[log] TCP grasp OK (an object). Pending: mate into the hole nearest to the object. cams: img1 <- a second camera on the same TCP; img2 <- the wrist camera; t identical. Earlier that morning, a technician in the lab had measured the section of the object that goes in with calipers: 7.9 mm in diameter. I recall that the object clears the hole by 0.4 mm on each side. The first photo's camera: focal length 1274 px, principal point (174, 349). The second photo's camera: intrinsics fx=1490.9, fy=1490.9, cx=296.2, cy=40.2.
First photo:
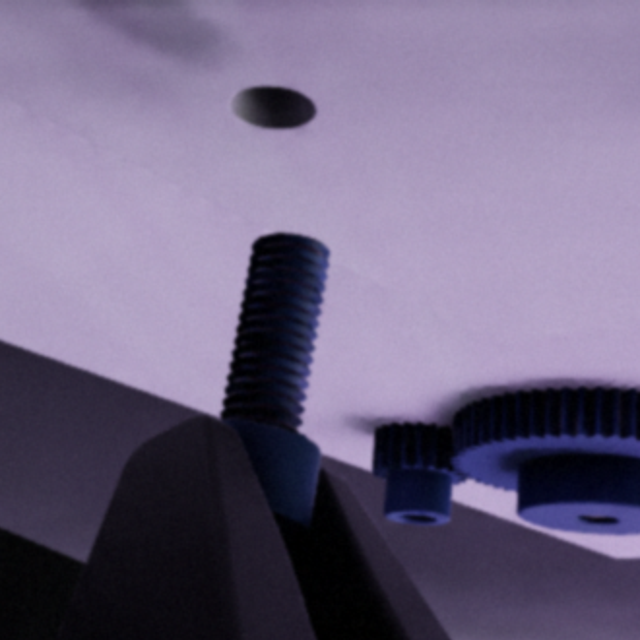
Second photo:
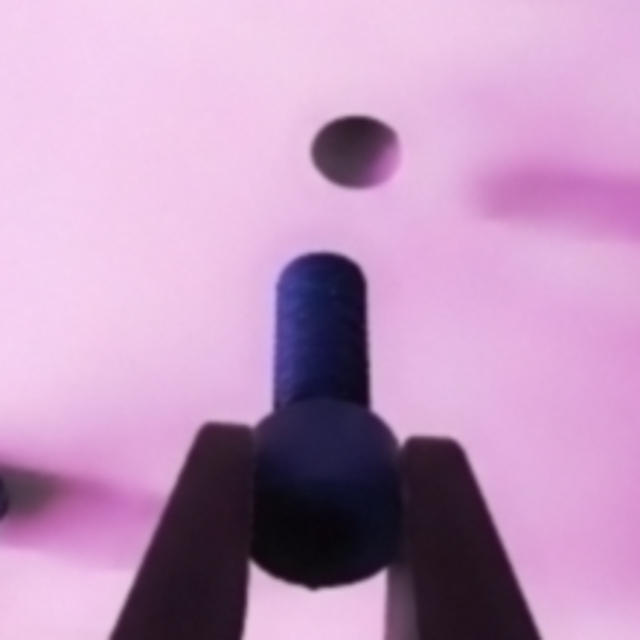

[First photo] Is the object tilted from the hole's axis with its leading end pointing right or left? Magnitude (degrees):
Right, 4 degrees
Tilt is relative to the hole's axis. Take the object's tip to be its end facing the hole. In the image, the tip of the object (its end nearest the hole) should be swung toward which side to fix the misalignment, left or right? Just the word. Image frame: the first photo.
left
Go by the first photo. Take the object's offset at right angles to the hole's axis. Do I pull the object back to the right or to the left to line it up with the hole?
left
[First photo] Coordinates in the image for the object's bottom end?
(291, 249)
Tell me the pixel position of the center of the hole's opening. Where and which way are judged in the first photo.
(272, 109)
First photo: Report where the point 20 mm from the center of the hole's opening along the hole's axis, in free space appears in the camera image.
(253, 288)
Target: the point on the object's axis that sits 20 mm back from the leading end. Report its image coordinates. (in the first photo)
(257, 439)
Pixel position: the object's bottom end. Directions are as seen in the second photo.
(321, 281)
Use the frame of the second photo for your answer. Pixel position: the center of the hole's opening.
(357, 153)
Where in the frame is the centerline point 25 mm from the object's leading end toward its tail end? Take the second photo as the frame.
(322, 505)
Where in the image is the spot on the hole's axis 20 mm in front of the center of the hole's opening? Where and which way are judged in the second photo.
(347, 299)
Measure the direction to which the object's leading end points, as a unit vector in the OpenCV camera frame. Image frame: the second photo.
[0.01, -0.53, 0.84]
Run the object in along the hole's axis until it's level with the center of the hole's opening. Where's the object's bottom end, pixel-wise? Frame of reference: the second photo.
(331, 171)
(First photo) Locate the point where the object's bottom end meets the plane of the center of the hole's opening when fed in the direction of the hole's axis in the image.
(305, 111)
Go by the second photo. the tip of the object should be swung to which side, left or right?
right
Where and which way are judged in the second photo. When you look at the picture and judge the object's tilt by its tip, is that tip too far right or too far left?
The tip is too far left.
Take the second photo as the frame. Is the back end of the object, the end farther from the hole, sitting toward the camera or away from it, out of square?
Toward the camera
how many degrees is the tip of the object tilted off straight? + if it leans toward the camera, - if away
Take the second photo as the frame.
-2°
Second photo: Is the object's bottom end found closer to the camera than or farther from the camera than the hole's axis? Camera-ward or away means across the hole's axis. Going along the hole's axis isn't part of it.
Farther
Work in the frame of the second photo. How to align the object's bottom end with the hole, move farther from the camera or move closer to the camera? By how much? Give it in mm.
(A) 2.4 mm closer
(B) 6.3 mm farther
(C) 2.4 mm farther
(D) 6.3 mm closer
A
